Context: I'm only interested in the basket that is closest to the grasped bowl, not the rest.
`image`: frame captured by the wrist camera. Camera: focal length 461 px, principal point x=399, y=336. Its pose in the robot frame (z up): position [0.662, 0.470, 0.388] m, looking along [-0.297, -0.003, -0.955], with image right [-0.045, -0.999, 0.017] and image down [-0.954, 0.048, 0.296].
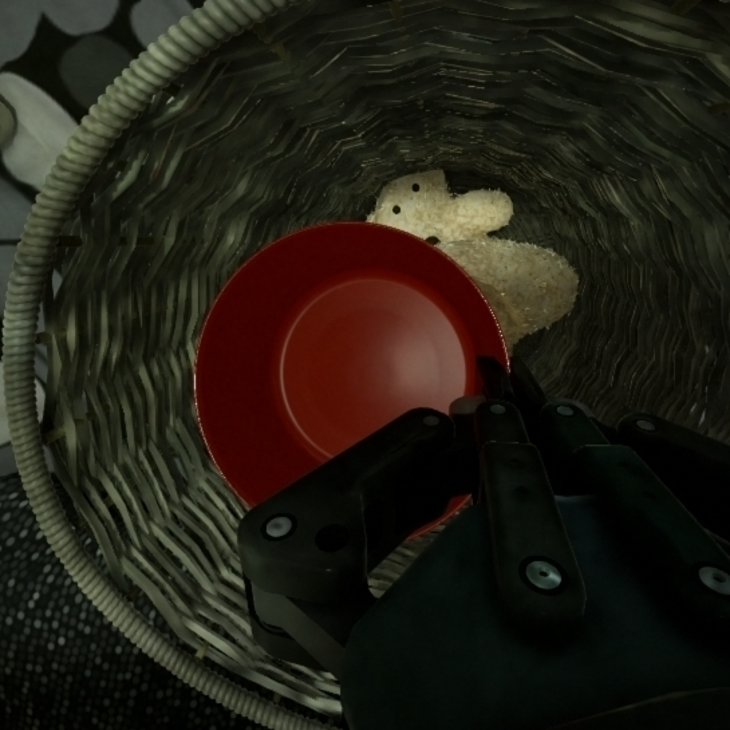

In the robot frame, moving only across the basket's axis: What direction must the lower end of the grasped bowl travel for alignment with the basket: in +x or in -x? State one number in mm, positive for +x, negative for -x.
-5.7

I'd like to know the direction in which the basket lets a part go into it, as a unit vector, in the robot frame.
[0.00, 0.00, -1.00]

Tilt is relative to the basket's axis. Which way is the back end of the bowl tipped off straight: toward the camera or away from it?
The back end is tipped toward the camera.

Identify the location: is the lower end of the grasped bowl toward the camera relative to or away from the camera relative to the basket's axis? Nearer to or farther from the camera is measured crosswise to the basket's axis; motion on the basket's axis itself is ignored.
toward

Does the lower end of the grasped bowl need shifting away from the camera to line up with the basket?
yes

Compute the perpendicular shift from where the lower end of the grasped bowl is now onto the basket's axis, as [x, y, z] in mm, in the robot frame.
[-5.7, -40.4, 0.0]

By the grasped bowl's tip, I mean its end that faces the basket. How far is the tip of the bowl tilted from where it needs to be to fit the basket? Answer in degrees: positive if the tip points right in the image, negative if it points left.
+8°

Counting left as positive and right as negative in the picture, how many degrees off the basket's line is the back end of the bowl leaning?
8°

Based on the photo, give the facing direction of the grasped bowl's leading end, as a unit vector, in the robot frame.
[-0.29, -0.16, -0.94]

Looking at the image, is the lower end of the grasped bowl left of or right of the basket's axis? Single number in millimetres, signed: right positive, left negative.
-39.8

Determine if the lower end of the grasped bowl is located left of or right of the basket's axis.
left

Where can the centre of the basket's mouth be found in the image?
x=451, y=359

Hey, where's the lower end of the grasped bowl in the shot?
x=371, y=373

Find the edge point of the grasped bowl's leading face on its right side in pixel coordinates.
x=472, y=361

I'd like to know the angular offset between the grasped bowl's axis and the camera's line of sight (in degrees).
13°

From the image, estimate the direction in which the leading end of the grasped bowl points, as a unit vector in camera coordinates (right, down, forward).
[0.16, -0.01, 0.99]

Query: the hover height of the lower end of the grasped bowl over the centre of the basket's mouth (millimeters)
28.7 mm
